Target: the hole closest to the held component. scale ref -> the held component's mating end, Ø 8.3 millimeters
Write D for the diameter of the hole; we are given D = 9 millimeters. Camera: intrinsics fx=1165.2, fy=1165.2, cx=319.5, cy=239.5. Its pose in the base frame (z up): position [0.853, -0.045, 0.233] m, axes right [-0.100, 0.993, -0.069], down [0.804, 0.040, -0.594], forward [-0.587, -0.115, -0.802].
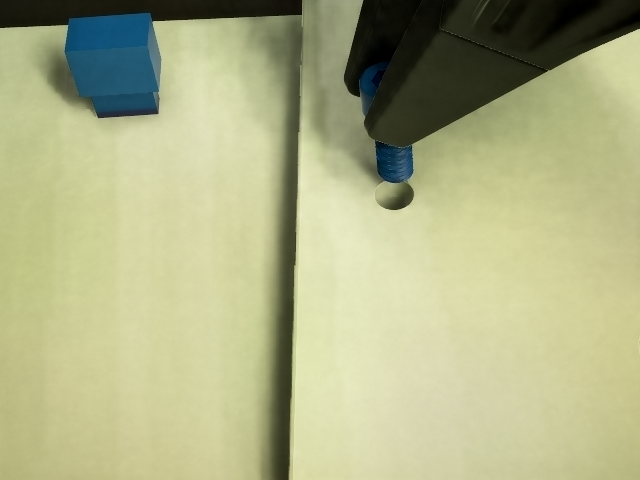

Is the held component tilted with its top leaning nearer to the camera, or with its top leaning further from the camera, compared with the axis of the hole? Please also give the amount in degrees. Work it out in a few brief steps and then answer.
Bottom at [395, 171]
10 mm back along its center line: [393, 140]
If it were straight, that would be at [394, 142]
The difference has a component of 2.6 px further from the camera
At about 3.33 px/mm, that's 2.6 / 3.33 = 0.8 mm
Its top leans asin(0.8 / 10) = 5° that way, so its bottom points nearer to the camera
Answer: 5° further
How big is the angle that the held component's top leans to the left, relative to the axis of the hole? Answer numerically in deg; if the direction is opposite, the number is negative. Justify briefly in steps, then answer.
Bottom at [395, 171]
10 mm back along its center line: [393, 140]
If it were straight, that would be at [394, 142]
The difference has a component of 1.4 px to the left
At about 4.42 px/mm, that's 1.4 / 4.42 = 0.3 mm
Its top leans asin(0.3 / 10) = 2° that way, so its bottom points to the right
Answer: 2
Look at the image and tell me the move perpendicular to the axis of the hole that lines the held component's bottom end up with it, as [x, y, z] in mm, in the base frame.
[4.1, -0.1, 0.0]
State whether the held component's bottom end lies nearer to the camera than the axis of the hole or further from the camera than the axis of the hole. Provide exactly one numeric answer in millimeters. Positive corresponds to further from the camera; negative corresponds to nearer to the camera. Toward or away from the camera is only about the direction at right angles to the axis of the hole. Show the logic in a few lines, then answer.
Bottom at [395, 171], hole at [394, 194]
Gap along the axis ≈ 3.5 mm
Pushed straight in, it lands at [395, 180]
Its miss has a component of 13.4 px further from the camera
Scale that way ≈ 3.32 px/mm
Offset = 13.4 / 3.32 = 4.0 mm
Answer: 4.0
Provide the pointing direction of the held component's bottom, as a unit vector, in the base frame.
[0.08, 0.04, -1.00]
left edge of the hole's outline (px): [374, 194]
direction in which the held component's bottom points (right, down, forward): [0.10, 0.65, 0.75]
